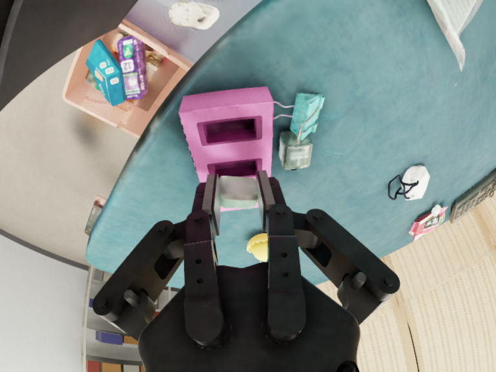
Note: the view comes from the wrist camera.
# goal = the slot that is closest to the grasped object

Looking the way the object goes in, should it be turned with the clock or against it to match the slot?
Against it
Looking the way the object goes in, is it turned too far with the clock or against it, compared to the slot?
With it
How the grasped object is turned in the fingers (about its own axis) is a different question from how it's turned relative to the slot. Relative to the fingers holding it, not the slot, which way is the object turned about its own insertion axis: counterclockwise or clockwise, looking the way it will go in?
Clockwise
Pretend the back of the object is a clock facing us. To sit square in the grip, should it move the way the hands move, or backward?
It should move backward, 12°.
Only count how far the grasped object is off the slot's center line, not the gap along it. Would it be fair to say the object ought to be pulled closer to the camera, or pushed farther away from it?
pulled
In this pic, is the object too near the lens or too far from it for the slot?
Too far
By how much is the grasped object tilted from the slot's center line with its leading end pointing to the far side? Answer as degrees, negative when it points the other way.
2
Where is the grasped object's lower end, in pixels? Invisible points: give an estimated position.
[236, 181]
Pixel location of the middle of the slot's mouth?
[235, 170]
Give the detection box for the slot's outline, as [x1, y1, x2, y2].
[212, 160, 257, 179]
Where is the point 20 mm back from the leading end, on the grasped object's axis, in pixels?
[238, 202]
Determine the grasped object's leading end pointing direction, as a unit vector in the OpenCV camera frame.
[-0.10, -0.75, 0.66]
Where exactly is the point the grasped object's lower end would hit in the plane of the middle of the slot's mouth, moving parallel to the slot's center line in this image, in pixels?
[235, 172]
